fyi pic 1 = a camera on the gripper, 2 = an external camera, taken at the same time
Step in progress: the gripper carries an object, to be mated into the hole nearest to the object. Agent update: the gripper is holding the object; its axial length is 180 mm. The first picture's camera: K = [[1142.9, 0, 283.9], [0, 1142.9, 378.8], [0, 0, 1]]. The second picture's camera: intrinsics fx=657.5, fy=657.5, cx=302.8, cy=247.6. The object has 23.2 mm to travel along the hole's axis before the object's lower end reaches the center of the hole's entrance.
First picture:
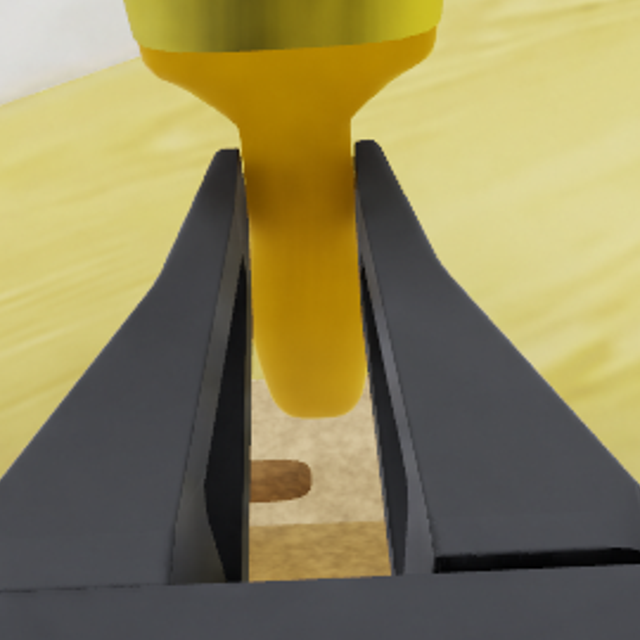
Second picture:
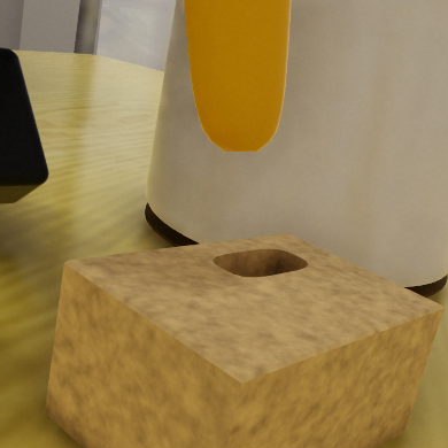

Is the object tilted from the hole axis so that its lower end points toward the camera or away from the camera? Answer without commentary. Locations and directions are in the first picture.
away

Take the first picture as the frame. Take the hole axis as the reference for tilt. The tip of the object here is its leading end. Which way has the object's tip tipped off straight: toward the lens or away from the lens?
Away from the lens, by 16°.

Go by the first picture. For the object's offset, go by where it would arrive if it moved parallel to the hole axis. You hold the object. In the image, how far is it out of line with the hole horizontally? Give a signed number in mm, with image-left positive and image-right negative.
-14 mm

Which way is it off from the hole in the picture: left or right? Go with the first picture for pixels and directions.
Right

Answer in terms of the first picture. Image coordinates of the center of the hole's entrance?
(262, 481)

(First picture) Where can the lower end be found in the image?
(318, 408)

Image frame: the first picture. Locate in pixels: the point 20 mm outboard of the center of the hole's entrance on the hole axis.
(253, 425)

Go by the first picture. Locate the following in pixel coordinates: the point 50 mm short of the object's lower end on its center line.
(308, 290)

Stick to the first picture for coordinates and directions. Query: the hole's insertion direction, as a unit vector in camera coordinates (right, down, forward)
[0.07, 0.66, 0.75]

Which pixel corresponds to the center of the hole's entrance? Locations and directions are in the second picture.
(262, 262)

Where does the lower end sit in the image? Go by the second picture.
(240, 151)

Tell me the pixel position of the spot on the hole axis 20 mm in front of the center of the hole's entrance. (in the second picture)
(283, 166)

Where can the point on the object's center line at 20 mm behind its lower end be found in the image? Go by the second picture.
(239, 33)

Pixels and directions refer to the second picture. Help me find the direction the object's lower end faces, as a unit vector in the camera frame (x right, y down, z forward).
[0.00, 0.99, 0.14]

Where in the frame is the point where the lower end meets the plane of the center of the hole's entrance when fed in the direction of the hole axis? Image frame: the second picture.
(216, 272)

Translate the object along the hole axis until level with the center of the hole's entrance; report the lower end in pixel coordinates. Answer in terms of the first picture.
(324, 474)

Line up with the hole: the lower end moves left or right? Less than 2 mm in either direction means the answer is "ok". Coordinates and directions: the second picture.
right

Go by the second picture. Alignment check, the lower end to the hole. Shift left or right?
right
